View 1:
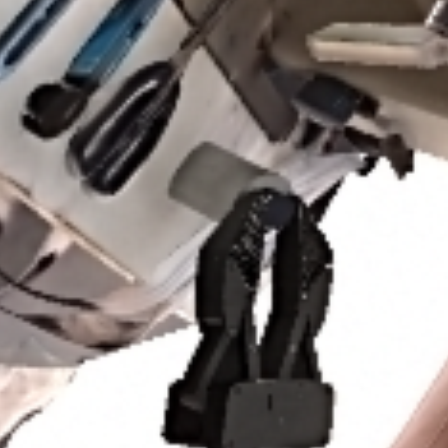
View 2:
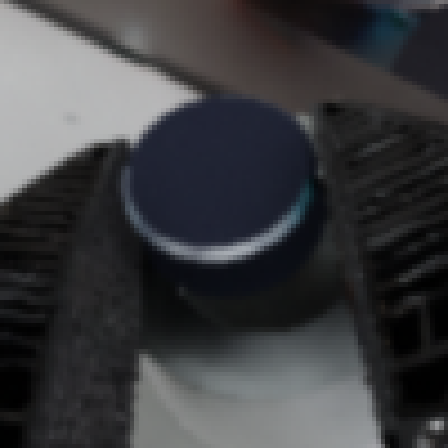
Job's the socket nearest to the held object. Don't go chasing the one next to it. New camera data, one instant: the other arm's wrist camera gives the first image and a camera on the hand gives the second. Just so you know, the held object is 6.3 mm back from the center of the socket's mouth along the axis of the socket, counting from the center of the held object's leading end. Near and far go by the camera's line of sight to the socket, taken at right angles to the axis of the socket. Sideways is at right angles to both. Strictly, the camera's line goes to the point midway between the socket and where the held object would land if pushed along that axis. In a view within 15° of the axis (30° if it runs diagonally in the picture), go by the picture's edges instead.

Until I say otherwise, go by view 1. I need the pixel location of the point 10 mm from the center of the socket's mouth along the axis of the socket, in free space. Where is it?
[272, 210]
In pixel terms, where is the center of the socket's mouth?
[262, 205]
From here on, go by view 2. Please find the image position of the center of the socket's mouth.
[265, 246]
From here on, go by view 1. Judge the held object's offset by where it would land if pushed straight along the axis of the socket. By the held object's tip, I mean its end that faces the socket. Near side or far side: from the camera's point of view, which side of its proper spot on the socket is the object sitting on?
Near side
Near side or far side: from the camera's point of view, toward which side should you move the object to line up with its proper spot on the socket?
Far side
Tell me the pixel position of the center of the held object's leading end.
[265, 206]
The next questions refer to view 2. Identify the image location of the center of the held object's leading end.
[232, 219]
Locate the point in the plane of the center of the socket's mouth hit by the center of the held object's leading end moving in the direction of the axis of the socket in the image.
[240, 241]
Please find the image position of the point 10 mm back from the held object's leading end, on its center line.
[220, 182]
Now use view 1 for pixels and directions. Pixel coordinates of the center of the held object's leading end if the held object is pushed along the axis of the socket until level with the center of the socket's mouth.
[259, 203]
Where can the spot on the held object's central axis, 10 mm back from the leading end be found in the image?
[275, 211]
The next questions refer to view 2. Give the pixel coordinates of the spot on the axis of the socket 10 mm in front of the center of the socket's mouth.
[254, 211]
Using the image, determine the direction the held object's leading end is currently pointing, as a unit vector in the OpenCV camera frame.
[0.25, 0.51, 0.82]
